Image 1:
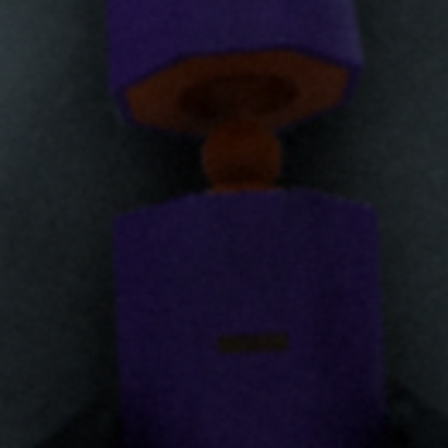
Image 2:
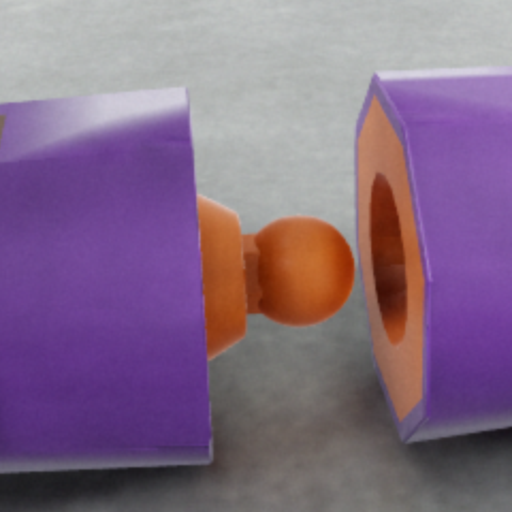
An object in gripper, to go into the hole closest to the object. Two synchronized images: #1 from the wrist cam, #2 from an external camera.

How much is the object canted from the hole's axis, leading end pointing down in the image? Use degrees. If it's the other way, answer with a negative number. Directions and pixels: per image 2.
+3

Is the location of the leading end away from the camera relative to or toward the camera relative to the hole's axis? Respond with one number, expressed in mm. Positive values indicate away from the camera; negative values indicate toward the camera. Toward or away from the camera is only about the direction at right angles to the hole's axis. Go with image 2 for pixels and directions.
+0.2
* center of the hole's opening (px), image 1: (237, 96)
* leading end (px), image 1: (240, 120)
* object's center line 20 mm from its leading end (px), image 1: (246, 260)
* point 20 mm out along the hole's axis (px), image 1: (251, 235)
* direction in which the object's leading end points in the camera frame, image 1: [-0.04, -0.97, 0.25]
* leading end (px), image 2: (354, 267)
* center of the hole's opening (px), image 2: (388, 259)
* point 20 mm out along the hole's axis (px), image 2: (184, 282)
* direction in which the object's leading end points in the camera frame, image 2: [0.99, -0.06, 0.10]
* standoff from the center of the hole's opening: 3.4 mm
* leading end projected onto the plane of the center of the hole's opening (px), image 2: (388, 263)
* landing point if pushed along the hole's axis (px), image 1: (237, 97)
